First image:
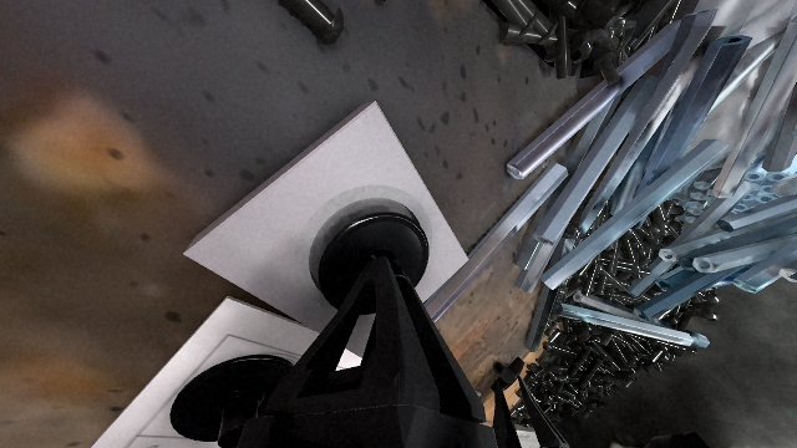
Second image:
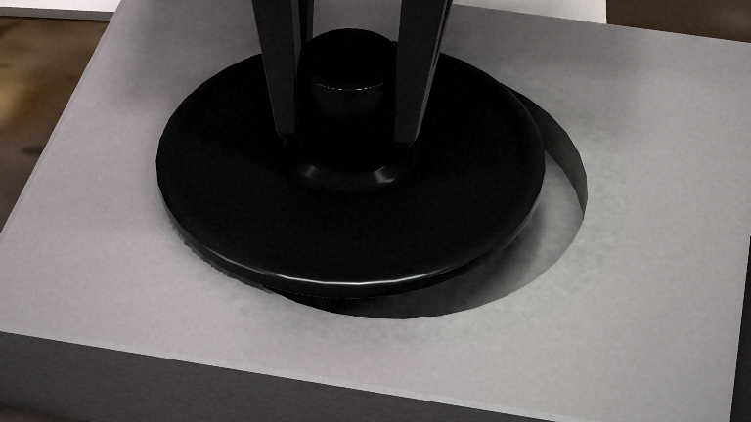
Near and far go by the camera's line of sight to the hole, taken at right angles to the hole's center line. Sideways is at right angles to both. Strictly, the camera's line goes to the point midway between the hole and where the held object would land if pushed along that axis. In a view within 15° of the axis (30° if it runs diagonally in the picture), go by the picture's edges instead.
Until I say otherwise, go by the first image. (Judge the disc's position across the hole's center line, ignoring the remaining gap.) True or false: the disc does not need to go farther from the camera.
True
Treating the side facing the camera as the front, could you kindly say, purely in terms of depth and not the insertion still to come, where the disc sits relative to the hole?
Behind it
